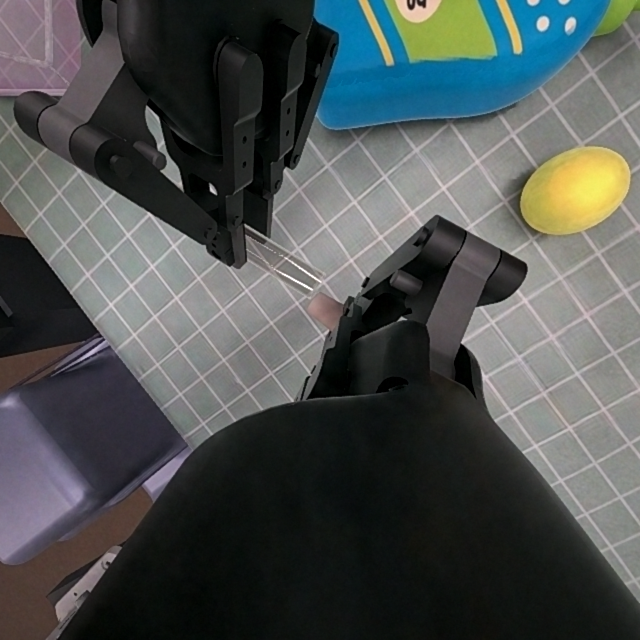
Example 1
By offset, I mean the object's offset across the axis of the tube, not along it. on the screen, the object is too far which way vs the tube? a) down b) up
a
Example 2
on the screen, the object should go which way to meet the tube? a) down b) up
b
